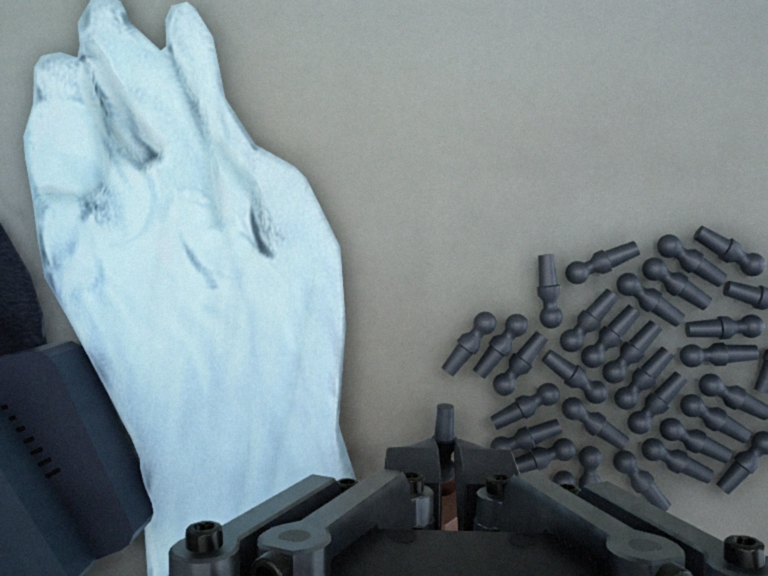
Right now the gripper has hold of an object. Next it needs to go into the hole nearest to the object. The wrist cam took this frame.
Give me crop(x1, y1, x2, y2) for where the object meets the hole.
crop(360, 350, 510, 500)
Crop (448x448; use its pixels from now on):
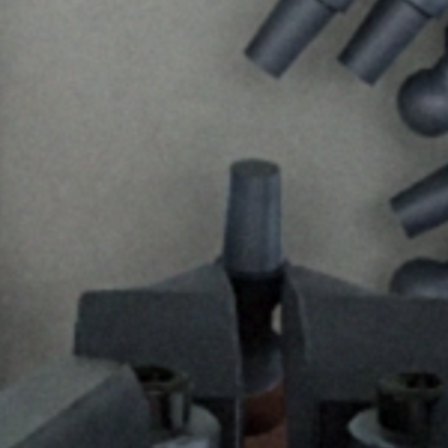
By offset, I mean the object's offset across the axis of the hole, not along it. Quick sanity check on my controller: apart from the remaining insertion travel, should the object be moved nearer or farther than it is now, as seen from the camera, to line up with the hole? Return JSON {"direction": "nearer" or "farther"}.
{"direction": "nearer"}
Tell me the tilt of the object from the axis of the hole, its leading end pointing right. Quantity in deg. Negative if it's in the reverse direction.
1
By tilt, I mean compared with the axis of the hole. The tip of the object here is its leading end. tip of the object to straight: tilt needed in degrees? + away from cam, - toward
+14°
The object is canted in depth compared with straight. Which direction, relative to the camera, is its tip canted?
Toward the camera
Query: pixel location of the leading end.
[248, 392]
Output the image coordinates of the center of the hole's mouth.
[243, 407]
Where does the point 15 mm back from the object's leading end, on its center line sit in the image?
[253, 247]
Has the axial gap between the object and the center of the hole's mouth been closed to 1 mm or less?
Yes
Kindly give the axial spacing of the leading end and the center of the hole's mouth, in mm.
0.3
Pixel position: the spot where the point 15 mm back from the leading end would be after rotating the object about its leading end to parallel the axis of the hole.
[254, 267]
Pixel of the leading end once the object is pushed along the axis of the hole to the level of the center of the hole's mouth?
[248, 394]
